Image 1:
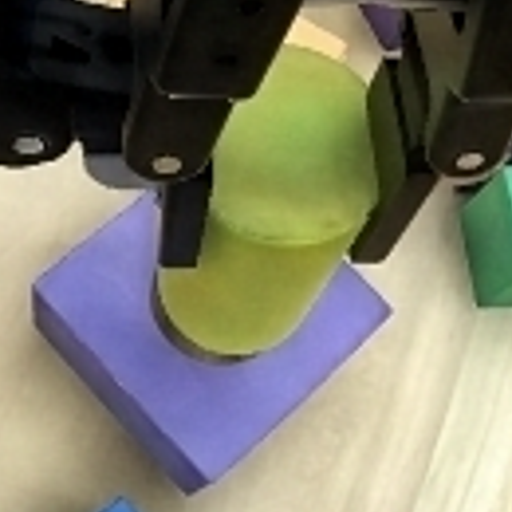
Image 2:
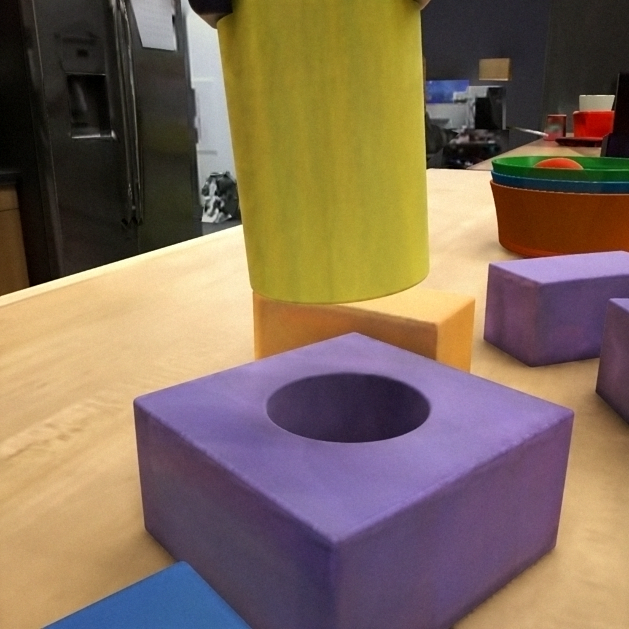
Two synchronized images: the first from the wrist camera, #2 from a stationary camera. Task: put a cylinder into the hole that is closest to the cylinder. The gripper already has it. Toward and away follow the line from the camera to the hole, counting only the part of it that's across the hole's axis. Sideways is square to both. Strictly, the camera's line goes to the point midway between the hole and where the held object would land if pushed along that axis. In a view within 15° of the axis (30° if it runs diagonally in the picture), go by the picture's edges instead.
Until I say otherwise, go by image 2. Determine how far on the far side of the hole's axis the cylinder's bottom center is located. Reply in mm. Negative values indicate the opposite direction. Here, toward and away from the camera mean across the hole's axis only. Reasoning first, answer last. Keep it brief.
Image 2: bottom at (339, 276), hole at (347, 403)
Image 1: bottom at (235, 279), hole at (218, 297)
Let g be the gap along the axis, d the offset away from image 2's camera, and s the offset to the right in image 2
s ≈ -2.2 mm
In image 2 it looks 26.8 mm out along the axis: 0.9 g + 0.43 d = 26.8
In image 1 it looks 5.8 mm out along the axis: 0.37 g + 0.81 d + 0.45 s = 5.8
Solving: g = 33.0 mm, d = -6.7 mm
Answer: -6.7

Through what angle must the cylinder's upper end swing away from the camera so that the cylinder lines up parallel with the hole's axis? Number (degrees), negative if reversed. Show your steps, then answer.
Bottom at (339, 276)
50 mm back along its center line: (318, 23)
If it were straight, that would be at (342, 22)
The difference has a component of 1.0 px towards the camera
At about 0.62 px/mm, that's 1.0 / 0.62 = 1.6 mm
Its upper end leans asin(1.6 / 50) = 2° that way, so its bottom points away from the camera
Answer: 2

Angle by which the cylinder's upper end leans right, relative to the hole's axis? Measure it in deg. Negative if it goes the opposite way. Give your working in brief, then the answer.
Bottom at (339, 276)
50 mm back along its center line: (318, 23)
If it were straight, that would be at (342, 22)
The difference has a component of 23.5 px left
At about 5.26 px/mm, that's 23.5 / 5.26 = 4.5 mm
Its upper end leans asin(4.5 / 50) = 5° that way, so its bottom points right
Answer: -5
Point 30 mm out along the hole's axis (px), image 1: (241, 258)
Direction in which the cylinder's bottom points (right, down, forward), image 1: [0.05, 0.32, 0.95]
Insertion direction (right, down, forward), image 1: [-0.04, 0.35, 0.94]
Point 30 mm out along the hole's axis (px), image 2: (349, 281)
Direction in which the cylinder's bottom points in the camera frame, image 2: [0.09, 0.94, 0.33]
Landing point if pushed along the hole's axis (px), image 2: (338, 415)
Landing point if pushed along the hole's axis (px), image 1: (211, 320)
